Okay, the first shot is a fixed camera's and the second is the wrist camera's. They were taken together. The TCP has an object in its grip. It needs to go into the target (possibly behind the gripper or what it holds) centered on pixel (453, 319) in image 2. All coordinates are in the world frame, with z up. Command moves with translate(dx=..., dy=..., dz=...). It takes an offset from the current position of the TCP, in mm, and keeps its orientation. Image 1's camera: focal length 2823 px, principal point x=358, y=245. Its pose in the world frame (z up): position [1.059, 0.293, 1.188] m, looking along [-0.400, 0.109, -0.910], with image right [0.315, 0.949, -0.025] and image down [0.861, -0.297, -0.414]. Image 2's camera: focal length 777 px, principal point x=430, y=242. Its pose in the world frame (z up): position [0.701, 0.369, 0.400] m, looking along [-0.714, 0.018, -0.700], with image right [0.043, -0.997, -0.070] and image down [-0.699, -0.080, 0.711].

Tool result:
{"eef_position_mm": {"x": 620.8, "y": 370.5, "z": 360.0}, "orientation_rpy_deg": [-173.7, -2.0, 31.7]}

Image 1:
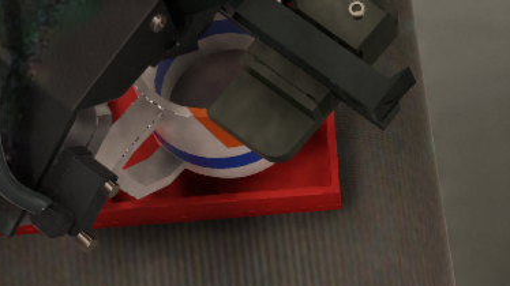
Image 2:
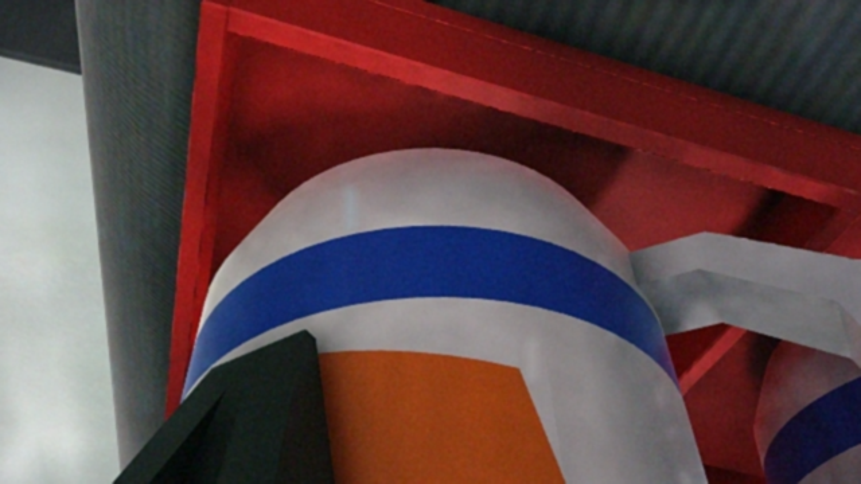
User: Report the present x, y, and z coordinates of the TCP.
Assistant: {"x": 620.8, "y": 370.5, "z": 360.0}
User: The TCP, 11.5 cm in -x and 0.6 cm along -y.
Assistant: translate(dx=-115.0, dy=-6.0, dz=0.0)
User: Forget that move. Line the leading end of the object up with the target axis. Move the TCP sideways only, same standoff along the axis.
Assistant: translate(dx=-10.6, dy=-4.0, dz=0.0)
